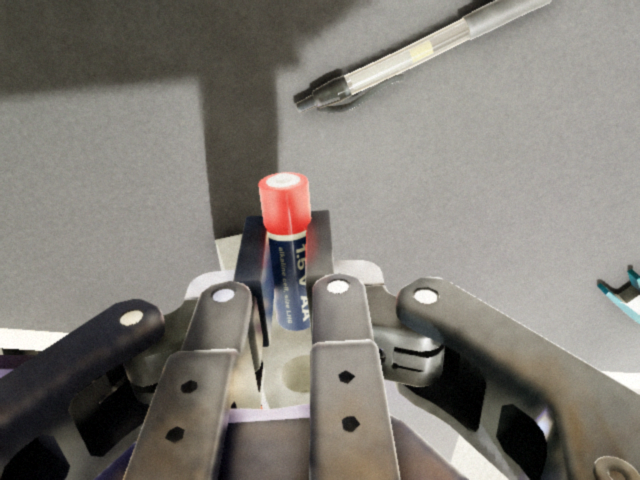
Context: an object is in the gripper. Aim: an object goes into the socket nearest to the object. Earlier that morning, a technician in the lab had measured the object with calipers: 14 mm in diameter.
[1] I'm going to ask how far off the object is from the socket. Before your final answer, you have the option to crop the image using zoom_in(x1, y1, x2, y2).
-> zoom_in(190, 190, 460, 460)
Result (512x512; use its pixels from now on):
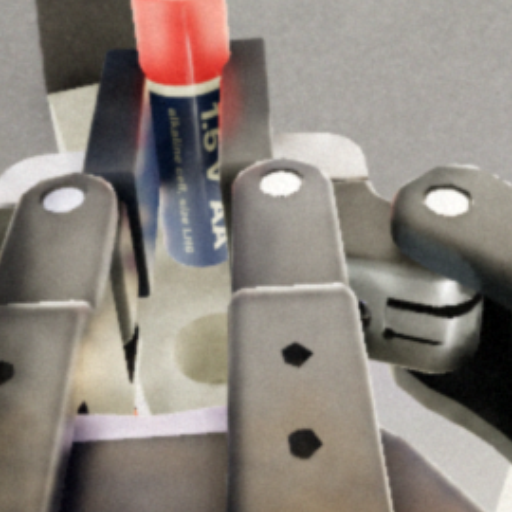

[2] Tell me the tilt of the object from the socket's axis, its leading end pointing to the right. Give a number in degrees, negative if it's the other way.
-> 0.1

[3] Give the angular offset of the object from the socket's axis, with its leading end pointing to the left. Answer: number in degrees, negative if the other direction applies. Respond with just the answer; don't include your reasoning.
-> -0.1

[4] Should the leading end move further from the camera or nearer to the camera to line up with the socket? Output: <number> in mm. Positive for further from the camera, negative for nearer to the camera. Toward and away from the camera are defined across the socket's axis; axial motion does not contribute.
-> 2

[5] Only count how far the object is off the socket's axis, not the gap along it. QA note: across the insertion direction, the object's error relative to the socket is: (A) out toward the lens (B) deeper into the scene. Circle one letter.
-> A

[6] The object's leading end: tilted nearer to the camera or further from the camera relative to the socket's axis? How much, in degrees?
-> nearer, 1.4°

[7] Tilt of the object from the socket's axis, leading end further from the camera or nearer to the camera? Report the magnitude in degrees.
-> nearer, 1.4°
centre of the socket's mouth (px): [218, 347]
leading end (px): [204, 243]
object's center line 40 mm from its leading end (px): [182, 39]
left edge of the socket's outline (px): [171, 352]
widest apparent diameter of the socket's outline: 94 px
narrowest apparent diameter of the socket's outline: 71 px
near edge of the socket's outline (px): [222, 384]
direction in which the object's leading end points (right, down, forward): [0.06, 0.87, 0.49]
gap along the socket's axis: 28 mm
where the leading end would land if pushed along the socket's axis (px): [216, 355]
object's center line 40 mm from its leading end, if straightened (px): [183, 42]
